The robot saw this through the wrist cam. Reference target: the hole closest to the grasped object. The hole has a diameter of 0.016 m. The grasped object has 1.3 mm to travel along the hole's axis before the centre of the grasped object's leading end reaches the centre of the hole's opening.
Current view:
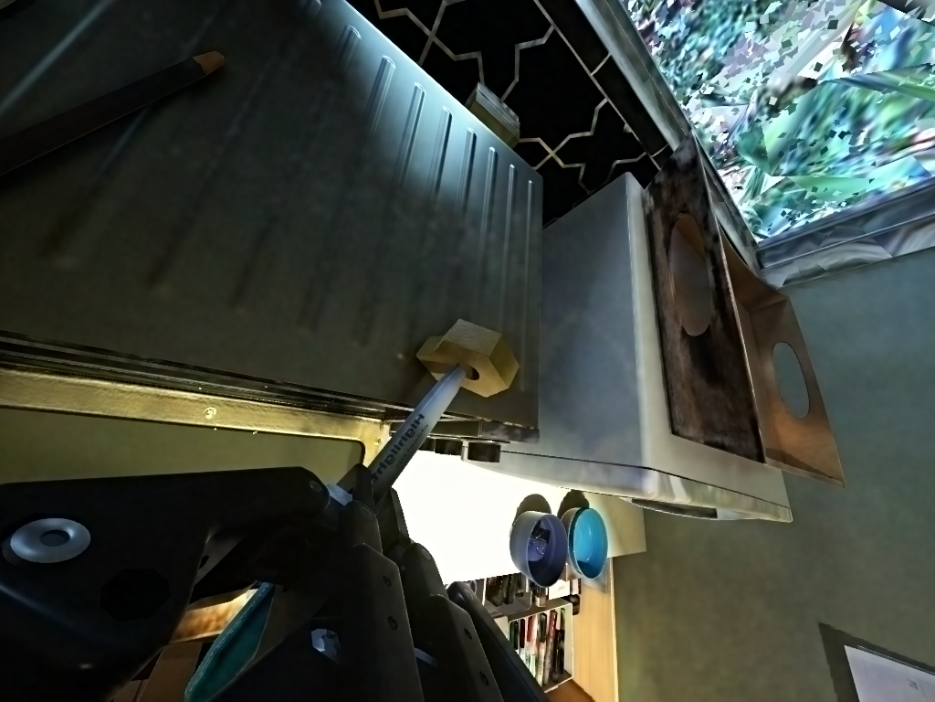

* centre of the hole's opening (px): (467, 371)
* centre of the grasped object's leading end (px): (459, 371)
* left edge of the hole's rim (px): (455, 364)
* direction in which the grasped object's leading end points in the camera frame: [0.53, -0.67, 0.52]
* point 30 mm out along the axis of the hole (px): (441, 414)
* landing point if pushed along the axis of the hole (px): (460, 369)
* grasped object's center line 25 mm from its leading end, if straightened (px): (438, 406)

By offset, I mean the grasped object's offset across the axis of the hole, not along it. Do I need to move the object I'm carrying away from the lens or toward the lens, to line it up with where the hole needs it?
I need to move it toward the lens.

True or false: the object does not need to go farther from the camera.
True

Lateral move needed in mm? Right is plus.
4 mm

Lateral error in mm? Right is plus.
-4 mm

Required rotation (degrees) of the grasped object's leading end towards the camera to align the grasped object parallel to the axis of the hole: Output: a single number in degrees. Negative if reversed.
0

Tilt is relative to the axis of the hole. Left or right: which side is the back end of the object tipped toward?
Left
